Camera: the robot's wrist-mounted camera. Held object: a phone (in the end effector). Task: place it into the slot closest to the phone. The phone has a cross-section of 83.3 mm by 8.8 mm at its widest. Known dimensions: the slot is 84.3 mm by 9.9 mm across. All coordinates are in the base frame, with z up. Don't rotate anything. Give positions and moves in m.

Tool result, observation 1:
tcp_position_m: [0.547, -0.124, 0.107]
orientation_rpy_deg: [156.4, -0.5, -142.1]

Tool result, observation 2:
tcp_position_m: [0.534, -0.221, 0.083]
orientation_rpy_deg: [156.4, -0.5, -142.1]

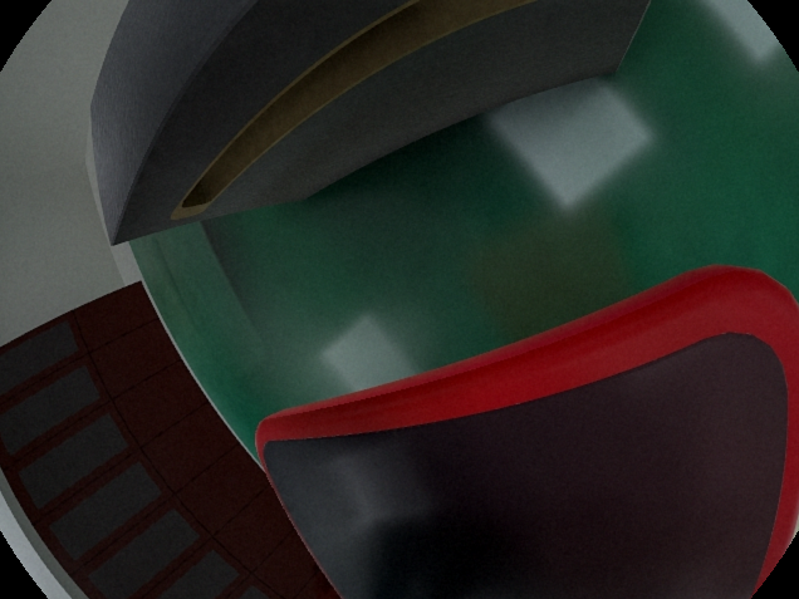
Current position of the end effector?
[0.534, -0.221, 0.083]
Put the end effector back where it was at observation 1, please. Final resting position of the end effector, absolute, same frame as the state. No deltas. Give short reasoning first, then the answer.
Now at [0.534, -0.221, 0.083]
Move by [0.013, 0.097, 0.024]
x: 0.534 + 0.013 = 0.547
y: -0.221 + 0.097 = -0.124
z: 0.083 + 0.024 = 0.107
=> [0.547, -0.124, 0.107]
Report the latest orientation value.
[156.4, -0.5, -142.1]
